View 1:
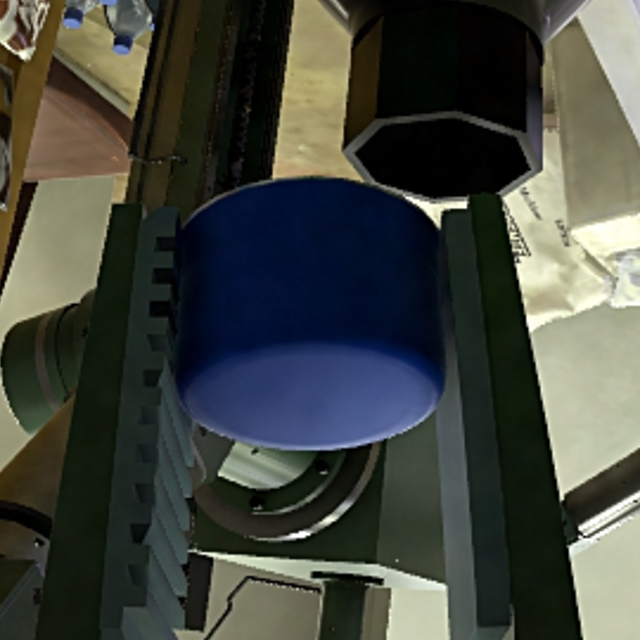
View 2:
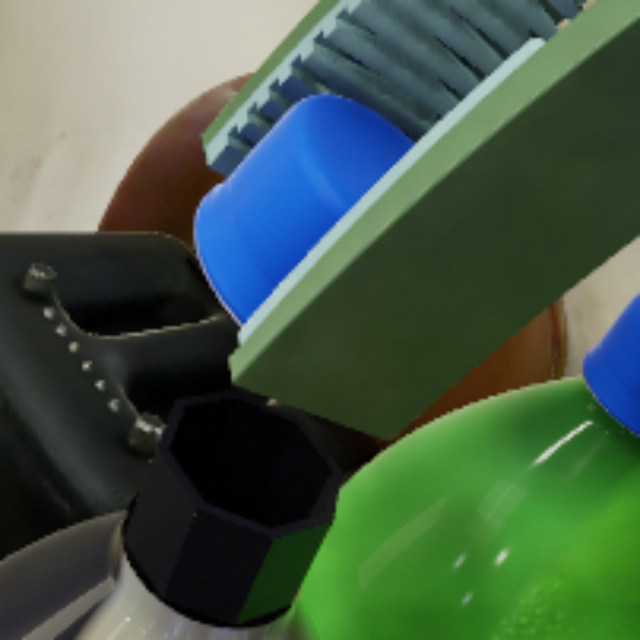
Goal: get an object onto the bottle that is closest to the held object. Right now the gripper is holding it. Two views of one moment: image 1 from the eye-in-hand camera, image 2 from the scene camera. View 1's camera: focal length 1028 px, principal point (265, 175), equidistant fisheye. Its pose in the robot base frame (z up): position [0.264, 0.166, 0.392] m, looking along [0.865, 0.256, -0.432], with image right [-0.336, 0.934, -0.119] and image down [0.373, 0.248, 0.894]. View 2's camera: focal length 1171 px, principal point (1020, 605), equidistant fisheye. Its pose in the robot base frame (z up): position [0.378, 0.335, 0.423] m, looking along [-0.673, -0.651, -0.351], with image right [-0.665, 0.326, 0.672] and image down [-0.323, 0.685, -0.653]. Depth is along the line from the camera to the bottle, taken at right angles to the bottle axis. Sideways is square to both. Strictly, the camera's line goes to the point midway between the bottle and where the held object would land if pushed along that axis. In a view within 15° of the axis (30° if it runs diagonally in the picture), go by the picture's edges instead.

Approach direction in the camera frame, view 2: [-0.67, 0.65, 0.35]
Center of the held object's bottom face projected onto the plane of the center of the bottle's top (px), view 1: (321, 142)
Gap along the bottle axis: 15 mm
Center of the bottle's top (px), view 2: (252, 459)
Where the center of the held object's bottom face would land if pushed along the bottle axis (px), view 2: (247, 378)
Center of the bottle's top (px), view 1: (443, 161)
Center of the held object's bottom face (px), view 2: (294, 282)
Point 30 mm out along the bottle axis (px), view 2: (356, 255)
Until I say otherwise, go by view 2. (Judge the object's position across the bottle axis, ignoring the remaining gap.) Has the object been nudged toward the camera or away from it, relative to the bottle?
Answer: Away from it
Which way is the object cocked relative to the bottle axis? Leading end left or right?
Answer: Left
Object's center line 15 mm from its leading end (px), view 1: (309, 374)
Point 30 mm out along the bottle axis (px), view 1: (429, 397)
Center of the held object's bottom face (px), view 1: (308, 259)
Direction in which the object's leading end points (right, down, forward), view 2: [-0.82, 0.54, 0.20]
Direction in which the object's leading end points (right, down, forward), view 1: [0.01, -0.79, 0.62]
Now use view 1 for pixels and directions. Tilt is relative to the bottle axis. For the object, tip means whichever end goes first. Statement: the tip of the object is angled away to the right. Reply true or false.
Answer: false
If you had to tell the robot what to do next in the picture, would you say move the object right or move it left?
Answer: I'd say move it right.
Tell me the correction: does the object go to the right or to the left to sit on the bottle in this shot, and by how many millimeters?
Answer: To the right, 15 millimeters
